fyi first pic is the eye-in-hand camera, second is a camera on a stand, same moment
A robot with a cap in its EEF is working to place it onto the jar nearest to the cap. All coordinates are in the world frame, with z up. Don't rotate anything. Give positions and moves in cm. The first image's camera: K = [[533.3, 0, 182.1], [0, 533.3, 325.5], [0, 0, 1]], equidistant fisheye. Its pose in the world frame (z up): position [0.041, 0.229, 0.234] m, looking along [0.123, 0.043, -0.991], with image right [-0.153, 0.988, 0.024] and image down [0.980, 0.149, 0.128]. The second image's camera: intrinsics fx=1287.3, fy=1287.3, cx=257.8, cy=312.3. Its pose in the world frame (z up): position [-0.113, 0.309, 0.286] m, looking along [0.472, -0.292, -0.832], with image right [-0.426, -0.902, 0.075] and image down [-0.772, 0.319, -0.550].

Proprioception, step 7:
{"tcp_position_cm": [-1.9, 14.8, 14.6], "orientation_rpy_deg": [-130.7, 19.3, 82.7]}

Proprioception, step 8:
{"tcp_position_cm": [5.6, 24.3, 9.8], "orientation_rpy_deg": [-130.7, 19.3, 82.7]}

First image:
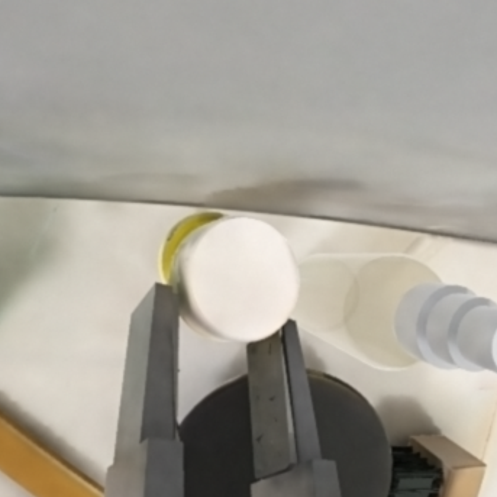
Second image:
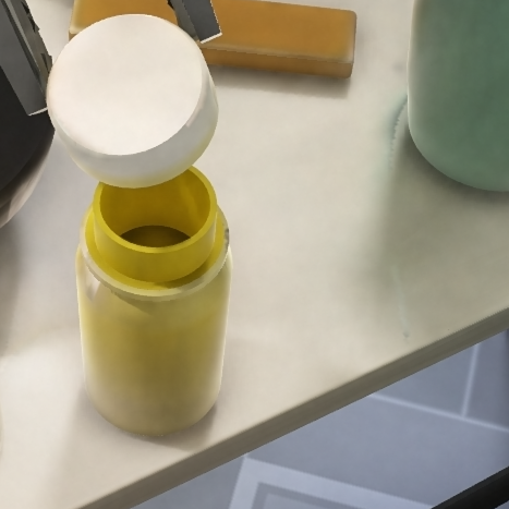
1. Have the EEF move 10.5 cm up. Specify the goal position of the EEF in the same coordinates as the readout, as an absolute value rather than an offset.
[5.6, 24.3, 20.3]

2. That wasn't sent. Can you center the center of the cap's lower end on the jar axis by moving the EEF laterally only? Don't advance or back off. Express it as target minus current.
[-0.5, -0.1, 0.0]
